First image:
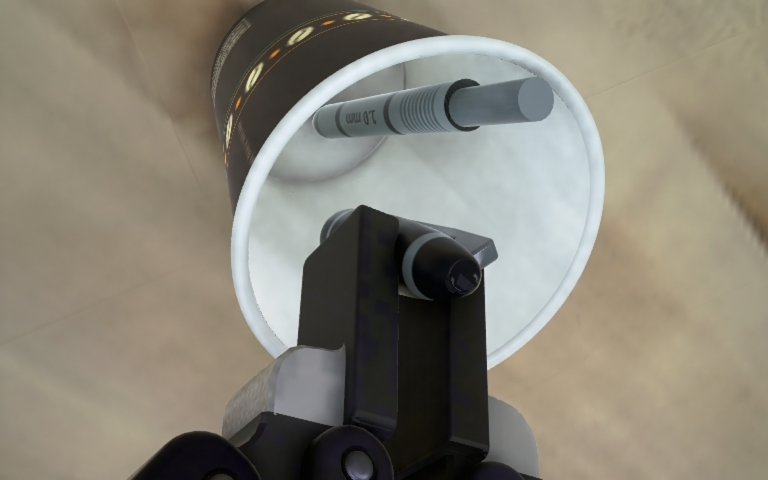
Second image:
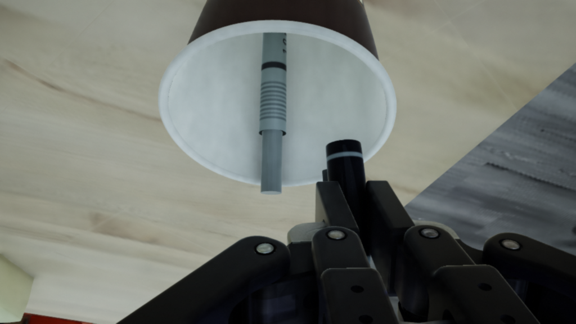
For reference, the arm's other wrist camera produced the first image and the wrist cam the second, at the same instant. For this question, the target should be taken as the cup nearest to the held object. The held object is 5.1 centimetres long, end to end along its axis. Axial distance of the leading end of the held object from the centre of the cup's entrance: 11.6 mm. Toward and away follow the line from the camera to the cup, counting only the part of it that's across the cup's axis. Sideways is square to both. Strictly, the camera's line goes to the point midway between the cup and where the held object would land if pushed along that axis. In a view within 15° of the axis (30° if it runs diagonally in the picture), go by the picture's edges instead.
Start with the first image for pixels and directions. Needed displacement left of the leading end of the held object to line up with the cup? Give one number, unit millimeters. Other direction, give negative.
-14.3
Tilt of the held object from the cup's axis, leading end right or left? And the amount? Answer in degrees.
Left, 14°
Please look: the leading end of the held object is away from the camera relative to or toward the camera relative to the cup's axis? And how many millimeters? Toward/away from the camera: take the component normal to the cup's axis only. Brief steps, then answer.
The first image: leading end at (349, 239), cup at (431, 235)
The second image: leading end at (343, 144), cup at (277, 121)
Let g be the gap along the axis, d the offset away from the first image's camera, and s the offset to the right in the first image
s ≈ -14.3 mm
In the first image it looks -9.7 mm out along the axis: 0.58 g + 0.81 d + 0.05 s = -9.7
In the second image it looks 6.8 mm out along the axis: 0.75 g - 0.32 d + 0.57 s = 6.8
Solving: g = 11.6 mm, d = -19.4 mm
Final answer: Toward, 19.4 mm
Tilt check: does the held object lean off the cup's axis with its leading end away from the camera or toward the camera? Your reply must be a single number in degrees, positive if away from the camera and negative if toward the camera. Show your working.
Leading end at (349, 239)
50 mm back along its center line: (463, 275)
If it were straight, that would be at (446, 390)
The difference has a component of 67.2 px toward the camera
At about 5.11 px/mm, that's 67.2 / 5.11 = 13.2 mm
Its tail end leans asin(13.2 / 50) = 15° that way, so its leading end points away from the camera
Final answer: 15
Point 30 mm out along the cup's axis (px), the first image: (488, 305)
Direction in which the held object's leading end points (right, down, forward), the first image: [-0.37, -0.10, 0.92]
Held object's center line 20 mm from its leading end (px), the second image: (348, 199)
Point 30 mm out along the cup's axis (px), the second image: (273, 188)
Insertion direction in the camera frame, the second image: [0.03, -0.80, 0.60]
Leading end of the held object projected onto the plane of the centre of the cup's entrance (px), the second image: (342, 120)
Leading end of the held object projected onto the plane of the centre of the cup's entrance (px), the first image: (333, 214)
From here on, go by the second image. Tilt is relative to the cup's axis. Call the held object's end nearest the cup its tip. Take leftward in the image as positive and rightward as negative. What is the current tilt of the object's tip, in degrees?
5°
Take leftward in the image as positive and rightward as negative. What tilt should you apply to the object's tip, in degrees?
-5°
